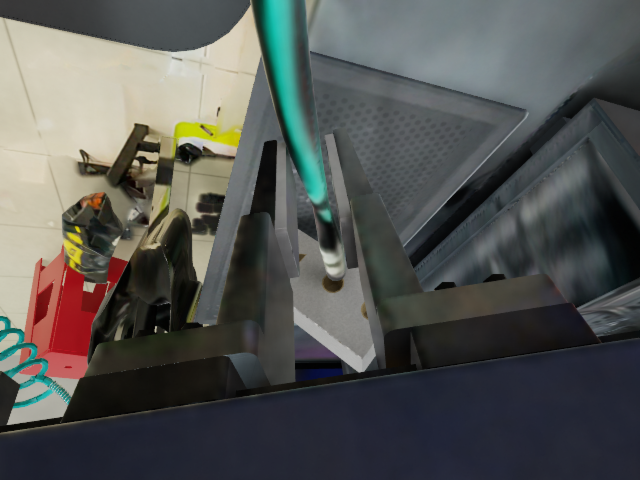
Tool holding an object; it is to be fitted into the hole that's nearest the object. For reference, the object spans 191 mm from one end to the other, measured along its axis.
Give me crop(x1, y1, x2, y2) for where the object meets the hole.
crop(300, 220, 410, 330)
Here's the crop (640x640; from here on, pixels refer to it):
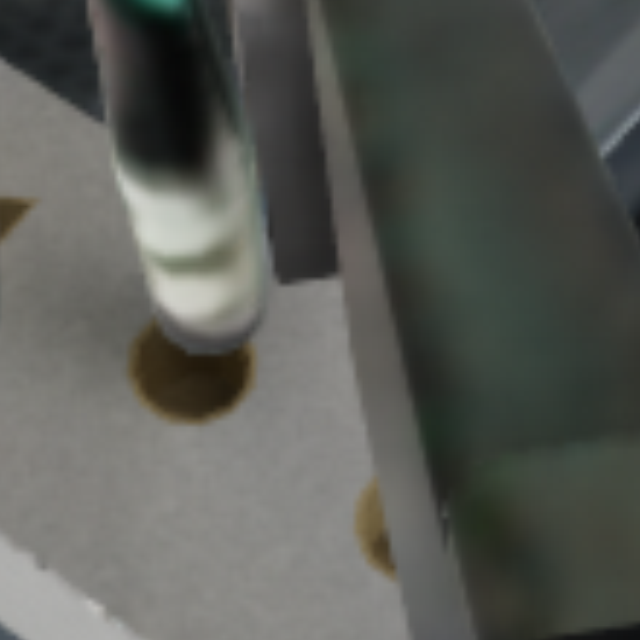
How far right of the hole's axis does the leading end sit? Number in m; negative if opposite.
0.0025
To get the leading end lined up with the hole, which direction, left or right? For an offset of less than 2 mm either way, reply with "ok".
left
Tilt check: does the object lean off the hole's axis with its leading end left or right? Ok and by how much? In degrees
right, 1°
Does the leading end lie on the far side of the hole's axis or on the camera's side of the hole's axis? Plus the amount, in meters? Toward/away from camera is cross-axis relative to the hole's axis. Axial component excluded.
camera's side, 0.0029 m
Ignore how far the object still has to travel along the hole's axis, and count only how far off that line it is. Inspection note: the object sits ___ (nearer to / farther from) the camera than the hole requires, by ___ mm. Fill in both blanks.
Nearer to, 2.9 mm
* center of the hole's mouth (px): (192, 365)
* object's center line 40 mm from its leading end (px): (178, 91)
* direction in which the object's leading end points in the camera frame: [0.10, 0.50, 0.86]
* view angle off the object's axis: 26°
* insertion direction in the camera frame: [0.08, 0.53, 0.84]
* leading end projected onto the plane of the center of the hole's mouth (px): (219, 387)
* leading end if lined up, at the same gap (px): (181, 280)
